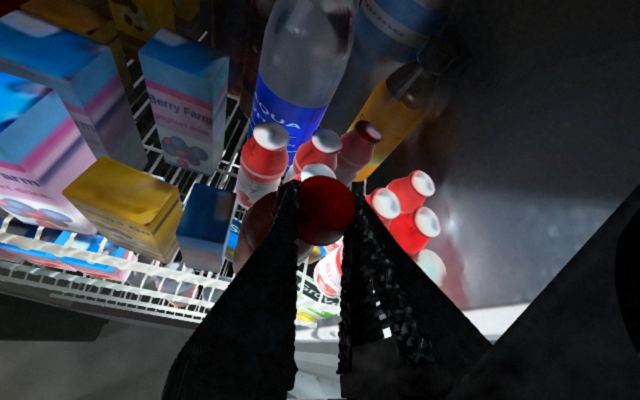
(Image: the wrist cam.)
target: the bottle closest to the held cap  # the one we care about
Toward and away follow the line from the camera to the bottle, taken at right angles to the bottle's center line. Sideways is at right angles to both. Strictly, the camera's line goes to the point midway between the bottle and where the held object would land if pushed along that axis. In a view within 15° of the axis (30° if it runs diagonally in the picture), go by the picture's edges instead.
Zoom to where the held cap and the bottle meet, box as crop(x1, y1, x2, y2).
crop(240, 170, 410, 340)
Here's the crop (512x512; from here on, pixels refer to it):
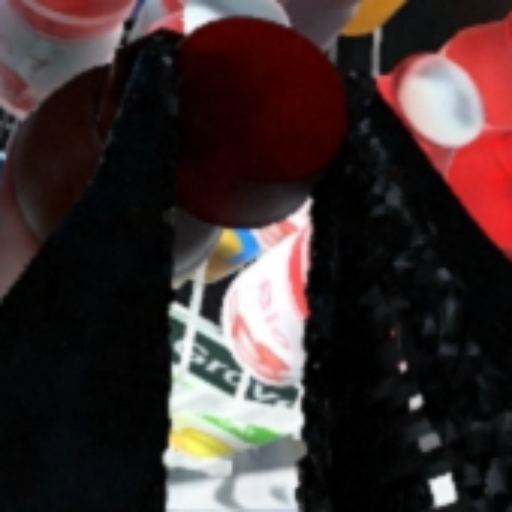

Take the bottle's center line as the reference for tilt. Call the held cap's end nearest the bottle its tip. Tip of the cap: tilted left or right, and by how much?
Right by 5°

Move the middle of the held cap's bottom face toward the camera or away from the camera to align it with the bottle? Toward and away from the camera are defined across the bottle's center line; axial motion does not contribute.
Away

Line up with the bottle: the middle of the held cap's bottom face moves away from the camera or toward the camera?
Away

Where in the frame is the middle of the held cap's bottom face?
[233, 140]

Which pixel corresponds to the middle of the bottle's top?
[178, 86]

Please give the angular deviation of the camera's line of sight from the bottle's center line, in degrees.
34°

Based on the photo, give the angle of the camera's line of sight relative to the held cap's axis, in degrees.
32°

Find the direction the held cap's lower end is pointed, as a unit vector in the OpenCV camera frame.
[-0.28, 0.51, 0.81]

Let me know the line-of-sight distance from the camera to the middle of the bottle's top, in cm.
12.9 cm

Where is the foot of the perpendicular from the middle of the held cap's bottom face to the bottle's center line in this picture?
[186, 73]

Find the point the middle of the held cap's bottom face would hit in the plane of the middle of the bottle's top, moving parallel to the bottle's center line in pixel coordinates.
[224, 152]

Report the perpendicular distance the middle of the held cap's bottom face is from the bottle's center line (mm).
14.1 mm
